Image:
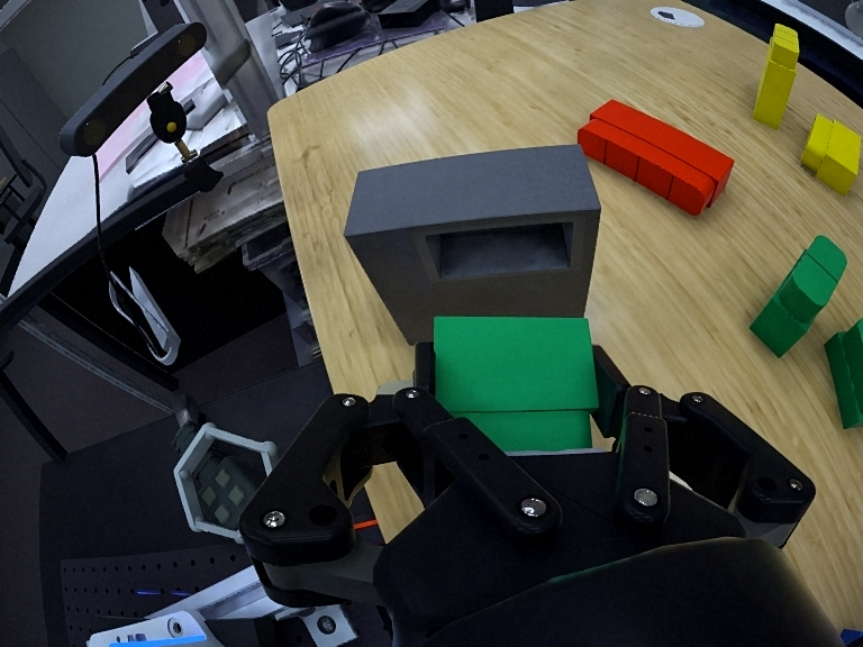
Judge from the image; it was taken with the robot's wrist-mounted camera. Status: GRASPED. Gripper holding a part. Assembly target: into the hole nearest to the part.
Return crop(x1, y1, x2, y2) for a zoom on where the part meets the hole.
crop(330, 170, 690, 530)
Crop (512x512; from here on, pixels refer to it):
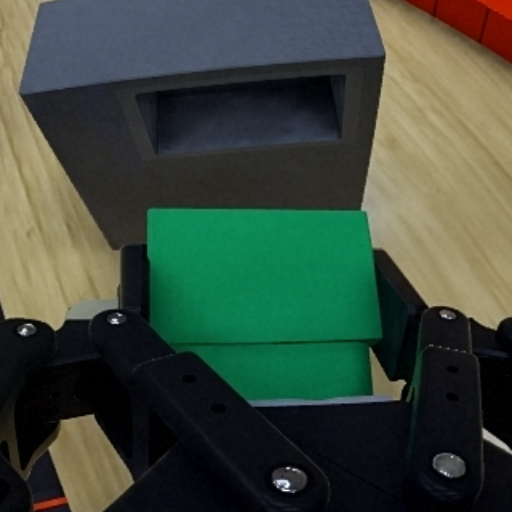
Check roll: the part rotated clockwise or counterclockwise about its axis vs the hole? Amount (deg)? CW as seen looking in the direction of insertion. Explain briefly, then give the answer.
Across its leading end, its midline runs from x=147, y=231 to x=351, y=232
Matched to the hole, that would run from x=149, y=241 to x=355, y=223
So it's rolled about 13° clockwise
So: 13° clockwise
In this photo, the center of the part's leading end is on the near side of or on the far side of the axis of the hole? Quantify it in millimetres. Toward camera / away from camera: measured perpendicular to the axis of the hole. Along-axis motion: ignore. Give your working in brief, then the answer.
Leading end at x=252, y=232, hole at x=244, y=116
Gap along the axis ≈ 37.0 mm
Pushed straight in, it lands at x=246, y=134
Its miss has a component of 17.5 px to the far side
Scale that way ≈ 1.89 px/mm
Offset = 17.5 / 1.89 = 9.3 mm
So: 9.3 mm to the far side
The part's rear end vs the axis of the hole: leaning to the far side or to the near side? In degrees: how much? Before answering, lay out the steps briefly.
If it were straight, the part would be seen about 62° from end-on
It's seen about 66° from end-on
Its rear end leans 66 - 62 = 4° to the far side, so its leading end points to the near side
So: 4° to the far side
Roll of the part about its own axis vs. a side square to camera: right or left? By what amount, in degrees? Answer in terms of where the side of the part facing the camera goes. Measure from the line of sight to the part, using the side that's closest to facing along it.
12° right
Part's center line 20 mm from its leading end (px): x=256, y=295
